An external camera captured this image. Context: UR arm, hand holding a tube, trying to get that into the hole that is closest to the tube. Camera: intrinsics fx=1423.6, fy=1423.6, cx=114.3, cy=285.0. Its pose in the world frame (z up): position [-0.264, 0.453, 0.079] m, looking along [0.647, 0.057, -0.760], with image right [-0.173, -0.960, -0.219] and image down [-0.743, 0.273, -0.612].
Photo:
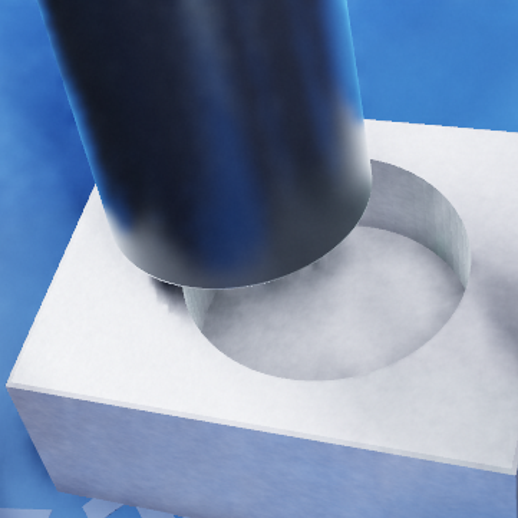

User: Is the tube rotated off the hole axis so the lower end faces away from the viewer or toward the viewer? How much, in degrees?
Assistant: 7 deg toward
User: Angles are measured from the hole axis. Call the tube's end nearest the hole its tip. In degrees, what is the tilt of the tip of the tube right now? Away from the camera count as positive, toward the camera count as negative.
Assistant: -7°
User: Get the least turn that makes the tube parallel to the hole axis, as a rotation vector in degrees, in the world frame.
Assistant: [0, -7, 0]
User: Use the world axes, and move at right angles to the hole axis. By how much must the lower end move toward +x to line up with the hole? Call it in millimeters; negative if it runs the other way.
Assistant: -15
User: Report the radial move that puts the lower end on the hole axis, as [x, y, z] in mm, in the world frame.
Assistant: [-14.6, -12.1, 0.0]
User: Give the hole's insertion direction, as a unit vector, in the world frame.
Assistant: [0.00, 0.00, -1.00]
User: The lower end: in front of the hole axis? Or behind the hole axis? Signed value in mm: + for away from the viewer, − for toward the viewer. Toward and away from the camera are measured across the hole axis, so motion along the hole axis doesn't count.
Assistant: 13
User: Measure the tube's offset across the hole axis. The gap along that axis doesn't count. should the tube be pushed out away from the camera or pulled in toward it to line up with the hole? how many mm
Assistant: pulled in toward the camera, 13 mm
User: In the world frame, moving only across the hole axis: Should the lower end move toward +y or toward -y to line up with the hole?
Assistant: -y
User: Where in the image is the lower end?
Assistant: [239, 197]
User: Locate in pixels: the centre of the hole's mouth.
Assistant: [323, 262]
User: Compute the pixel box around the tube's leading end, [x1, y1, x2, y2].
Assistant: [110, 113, 372, 292]
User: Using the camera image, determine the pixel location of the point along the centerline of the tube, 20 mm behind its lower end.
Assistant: [220, 118]
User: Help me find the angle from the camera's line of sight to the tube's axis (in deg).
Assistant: 49
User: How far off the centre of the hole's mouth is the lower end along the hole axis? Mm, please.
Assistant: 8 mm
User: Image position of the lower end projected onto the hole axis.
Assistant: [318, 234]
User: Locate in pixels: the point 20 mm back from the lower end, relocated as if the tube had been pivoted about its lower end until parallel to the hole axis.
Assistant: [222, 126]
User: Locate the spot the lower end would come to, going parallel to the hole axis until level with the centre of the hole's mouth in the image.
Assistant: [245, 225]
